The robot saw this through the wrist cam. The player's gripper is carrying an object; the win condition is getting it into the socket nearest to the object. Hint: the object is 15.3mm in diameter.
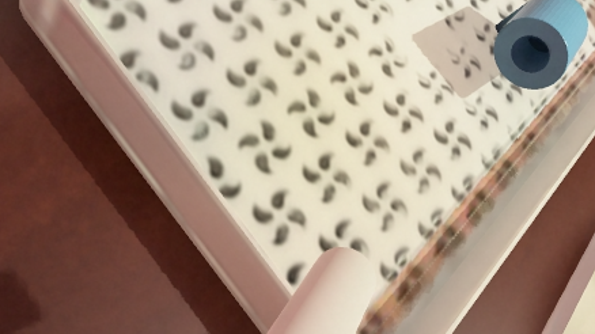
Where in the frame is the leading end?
(344, 277)
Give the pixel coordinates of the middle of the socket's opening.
(530, 54)
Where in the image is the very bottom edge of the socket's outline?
(528, 72)
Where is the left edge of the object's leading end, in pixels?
(312, 272)
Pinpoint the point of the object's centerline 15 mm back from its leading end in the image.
(326, 309)
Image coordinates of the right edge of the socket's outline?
(549, 57)
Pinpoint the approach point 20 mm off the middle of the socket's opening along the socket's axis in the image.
(518, 69)
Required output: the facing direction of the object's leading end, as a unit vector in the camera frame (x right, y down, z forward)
[0.19, -0.20, 0.96]
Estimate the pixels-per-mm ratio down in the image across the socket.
2.1
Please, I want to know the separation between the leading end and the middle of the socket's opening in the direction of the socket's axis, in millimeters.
176
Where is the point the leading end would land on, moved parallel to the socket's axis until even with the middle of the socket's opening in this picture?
(529, 47)
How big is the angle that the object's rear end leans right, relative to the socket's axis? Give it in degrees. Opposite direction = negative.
12.9
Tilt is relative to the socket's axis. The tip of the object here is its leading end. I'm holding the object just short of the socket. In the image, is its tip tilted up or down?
Down
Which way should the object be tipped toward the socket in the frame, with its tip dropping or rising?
rising
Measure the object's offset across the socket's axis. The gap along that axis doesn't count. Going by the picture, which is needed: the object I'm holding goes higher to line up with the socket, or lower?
lower
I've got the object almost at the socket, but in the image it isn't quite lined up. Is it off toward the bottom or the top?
top
